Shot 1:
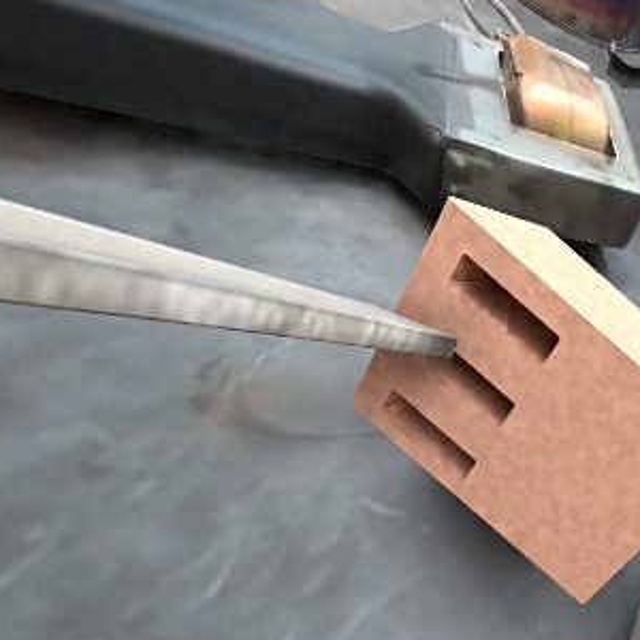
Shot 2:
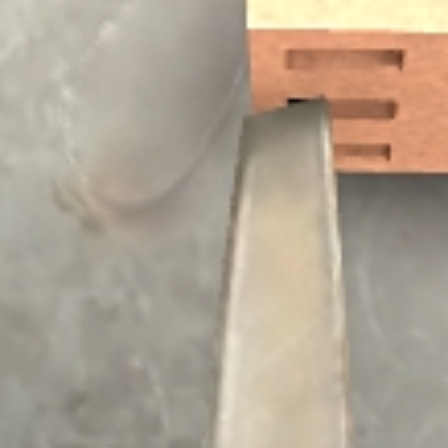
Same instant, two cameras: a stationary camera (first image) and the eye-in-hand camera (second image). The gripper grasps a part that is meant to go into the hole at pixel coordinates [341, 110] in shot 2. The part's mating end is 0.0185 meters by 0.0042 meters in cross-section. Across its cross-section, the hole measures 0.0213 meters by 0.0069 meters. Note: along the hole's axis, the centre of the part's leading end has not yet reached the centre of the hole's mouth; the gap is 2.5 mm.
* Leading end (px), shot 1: (411, 332)
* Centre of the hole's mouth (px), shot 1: (462, 379)
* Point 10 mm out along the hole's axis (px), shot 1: (419, 390)
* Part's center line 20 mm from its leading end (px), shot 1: (306, 310)
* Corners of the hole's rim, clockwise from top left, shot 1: (425, 325), (516, 404), (497, 430), (410, 354)
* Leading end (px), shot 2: (286, 113)
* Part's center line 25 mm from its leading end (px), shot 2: (284, 205)
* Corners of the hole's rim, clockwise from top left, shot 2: (286, 98), (398, 100), (395, 121), (286, 119)
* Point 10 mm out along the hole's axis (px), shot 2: (342, 153)
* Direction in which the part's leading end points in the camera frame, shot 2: [0.06, -0.78, 0.62]
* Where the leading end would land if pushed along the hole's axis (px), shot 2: (286, 102)
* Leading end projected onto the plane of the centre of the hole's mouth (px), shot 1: (422, 330)
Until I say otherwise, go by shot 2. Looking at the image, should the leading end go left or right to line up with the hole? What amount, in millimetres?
10.7 mm right
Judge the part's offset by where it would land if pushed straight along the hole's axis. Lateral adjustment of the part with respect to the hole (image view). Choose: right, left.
Right
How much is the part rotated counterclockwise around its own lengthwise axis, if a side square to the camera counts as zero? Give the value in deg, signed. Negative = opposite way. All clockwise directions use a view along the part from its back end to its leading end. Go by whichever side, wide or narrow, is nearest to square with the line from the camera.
21
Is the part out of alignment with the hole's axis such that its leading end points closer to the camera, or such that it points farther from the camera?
Farther
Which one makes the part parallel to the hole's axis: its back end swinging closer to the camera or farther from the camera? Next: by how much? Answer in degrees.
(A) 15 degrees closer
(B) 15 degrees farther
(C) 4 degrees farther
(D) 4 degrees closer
B
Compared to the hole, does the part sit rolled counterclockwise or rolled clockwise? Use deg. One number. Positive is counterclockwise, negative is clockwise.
20
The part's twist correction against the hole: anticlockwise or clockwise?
The twist correction is clockwise.
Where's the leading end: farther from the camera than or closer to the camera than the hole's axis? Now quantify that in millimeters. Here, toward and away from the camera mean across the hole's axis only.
2.4 mm closer
